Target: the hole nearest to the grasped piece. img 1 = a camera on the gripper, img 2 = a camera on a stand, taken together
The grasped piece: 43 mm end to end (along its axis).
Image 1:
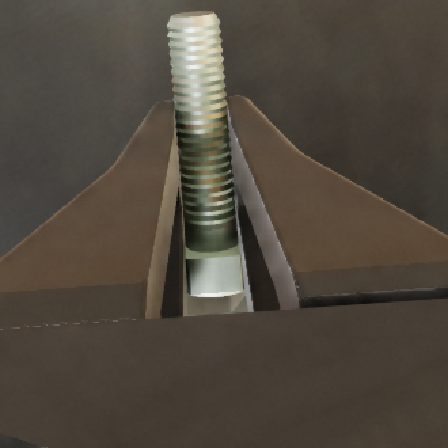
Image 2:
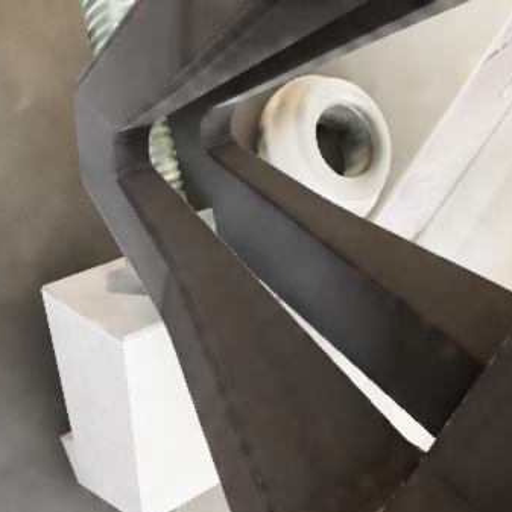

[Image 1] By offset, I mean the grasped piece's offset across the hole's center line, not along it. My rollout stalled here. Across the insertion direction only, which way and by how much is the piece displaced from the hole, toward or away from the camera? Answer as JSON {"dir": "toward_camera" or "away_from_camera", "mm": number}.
{"dir": "toward_camera", "mm": 3.6}
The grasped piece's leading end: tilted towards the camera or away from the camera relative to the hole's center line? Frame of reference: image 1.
towards
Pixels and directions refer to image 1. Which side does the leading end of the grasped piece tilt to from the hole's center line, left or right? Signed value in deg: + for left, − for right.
0
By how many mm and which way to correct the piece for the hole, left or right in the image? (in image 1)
2.0 mm left
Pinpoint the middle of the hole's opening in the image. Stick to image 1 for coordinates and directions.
[203, 284]
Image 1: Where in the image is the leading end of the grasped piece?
[215, 282]
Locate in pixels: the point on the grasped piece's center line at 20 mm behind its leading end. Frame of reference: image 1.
[205, 159]
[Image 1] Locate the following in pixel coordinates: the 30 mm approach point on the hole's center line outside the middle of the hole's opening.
[190, 121]
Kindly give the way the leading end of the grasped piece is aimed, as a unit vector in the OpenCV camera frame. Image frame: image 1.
[0.09, 0.99, 0.07]
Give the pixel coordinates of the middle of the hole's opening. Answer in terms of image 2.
[148, 276]
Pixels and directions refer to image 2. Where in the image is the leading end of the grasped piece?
[171, 261]
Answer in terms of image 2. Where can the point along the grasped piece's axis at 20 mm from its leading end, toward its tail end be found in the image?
[140, 131]
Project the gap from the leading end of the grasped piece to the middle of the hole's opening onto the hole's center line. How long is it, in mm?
2.8 mm
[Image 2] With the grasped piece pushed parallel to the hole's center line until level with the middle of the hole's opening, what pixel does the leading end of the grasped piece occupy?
[171, 277]
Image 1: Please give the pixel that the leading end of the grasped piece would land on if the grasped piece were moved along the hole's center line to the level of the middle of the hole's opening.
[216, 297]
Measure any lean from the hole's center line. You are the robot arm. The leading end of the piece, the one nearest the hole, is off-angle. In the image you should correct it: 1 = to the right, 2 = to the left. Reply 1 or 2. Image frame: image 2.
2
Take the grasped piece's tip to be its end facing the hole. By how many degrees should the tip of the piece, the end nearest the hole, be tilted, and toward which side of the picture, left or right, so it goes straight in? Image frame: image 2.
10° to the left
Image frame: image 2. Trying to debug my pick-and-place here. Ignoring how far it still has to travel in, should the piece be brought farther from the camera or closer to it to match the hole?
Farther
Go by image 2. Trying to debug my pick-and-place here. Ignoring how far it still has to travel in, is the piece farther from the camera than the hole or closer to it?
Closer
